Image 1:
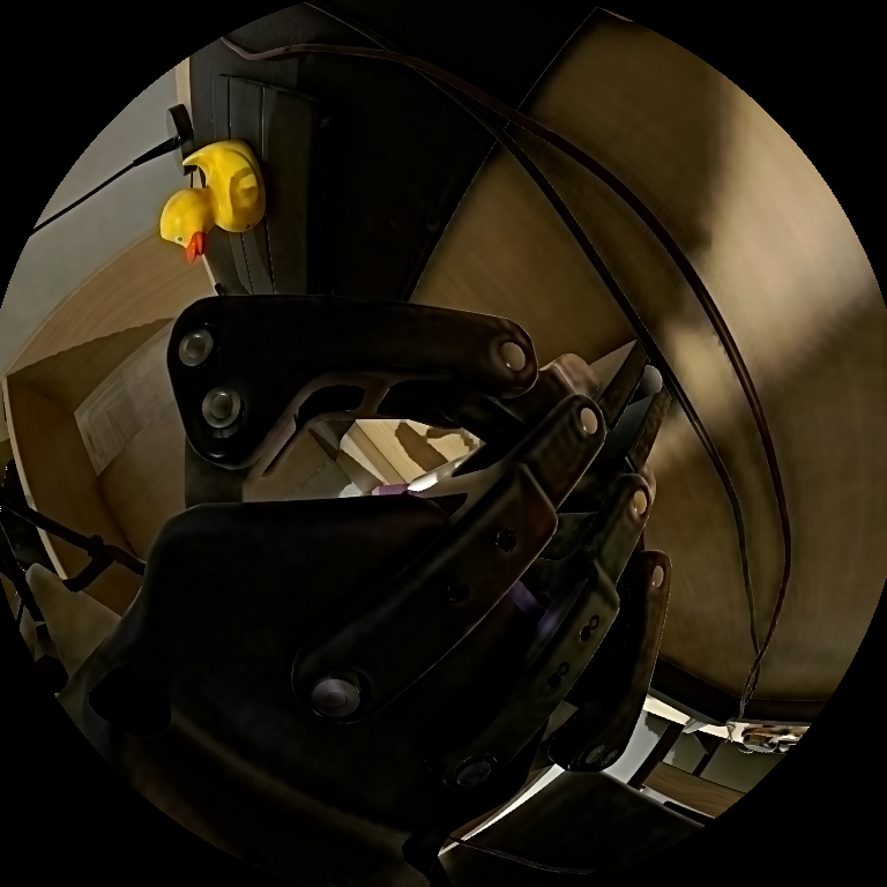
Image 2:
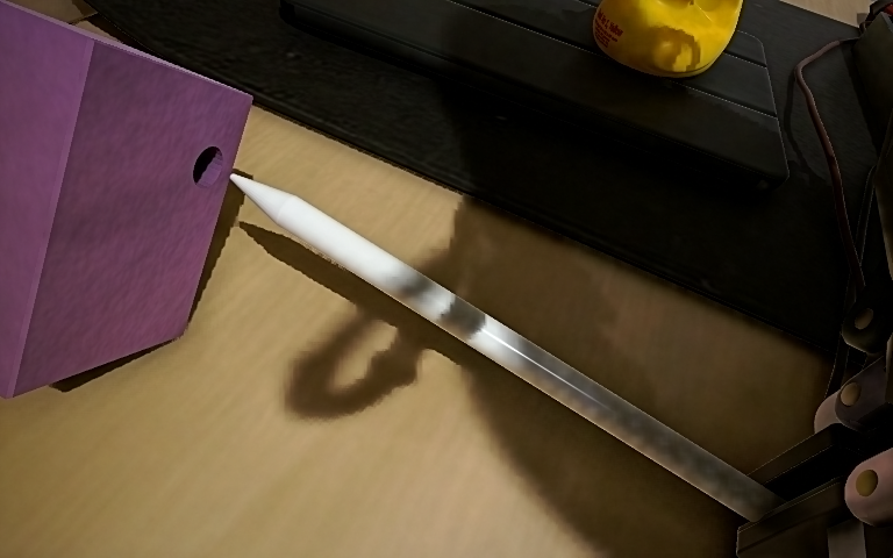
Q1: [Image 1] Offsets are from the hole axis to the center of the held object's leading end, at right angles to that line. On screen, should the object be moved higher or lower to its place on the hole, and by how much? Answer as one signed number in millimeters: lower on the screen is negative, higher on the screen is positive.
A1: -6.5 mm
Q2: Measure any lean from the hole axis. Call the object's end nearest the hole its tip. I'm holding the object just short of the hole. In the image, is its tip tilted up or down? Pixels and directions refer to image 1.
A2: Down
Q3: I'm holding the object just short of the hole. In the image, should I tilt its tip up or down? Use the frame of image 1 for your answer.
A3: Up
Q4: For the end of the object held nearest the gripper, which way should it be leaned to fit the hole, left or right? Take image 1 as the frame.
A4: left
